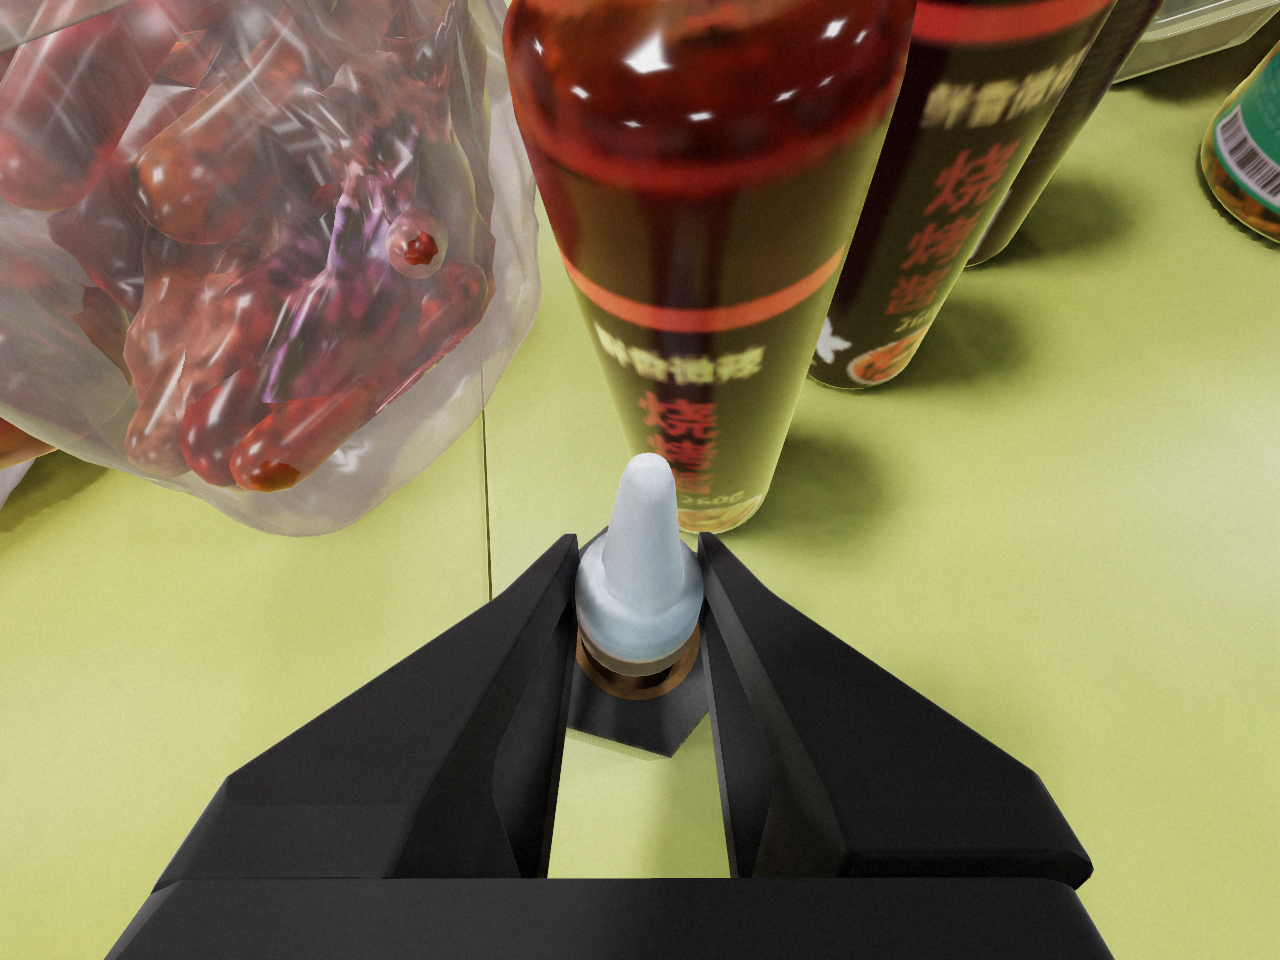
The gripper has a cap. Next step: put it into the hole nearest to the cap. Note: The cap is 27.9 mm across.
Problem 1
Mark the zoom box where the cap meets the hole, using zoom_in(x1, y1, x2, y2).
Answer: zoom_in(500, 410, 870, 780)
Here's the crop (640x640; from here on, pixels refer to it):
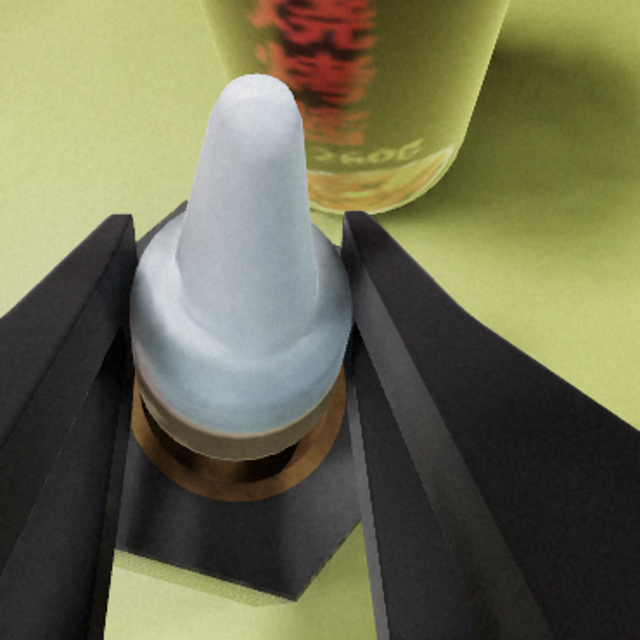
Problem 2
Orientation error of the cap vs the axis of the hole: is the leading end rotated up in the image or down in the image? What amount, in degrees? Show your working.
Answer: Leading end at (236, 357)
50 mm back along its center line: (256, 158)
If it were straight, that would be at (330, 206)
The difference has a component of 46.1 px up in the image
At about 9.99 px/mm, that's 46.1 / 9.99 = 4.6 mm
Its tail end leans asin(4.6 / 50) = 5° that way, so its leading end points down in the image
Final answer: down, 5°
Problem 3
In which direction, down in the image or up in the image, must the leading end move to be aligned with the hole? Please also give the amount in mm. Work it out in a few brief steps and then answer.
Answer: Leading end at (236, 357), hole at (236, 379)
Gap along the axis ≈ 10.7 mm
Pushed straight in, it lands at (224, 376)
Its miss has a component of 2.3 px up in the image
Scale that way ≈ 6.84 px/mm
Offset = 2.3 / 6.84 = 0.3 mm
Final answer: down, 0.3 mm
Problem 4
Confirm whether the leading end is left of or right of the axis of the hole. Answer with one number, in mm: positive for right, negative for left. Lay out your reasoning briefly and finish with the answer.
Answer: Leading end at (236, 357), hole at (236, 379)
Gap along the axis ≈ 10.7 mm
Pushed straight in, it lands at (224, 376)
Its miss has a component of 11.7 px left
Scale that way ≈ 6.68 px/mm
Offset = 11.7 / 6.68 = 1.8 mm
Final answer: -1.8
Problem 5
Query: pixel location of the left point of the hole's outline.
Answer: (138, 374)
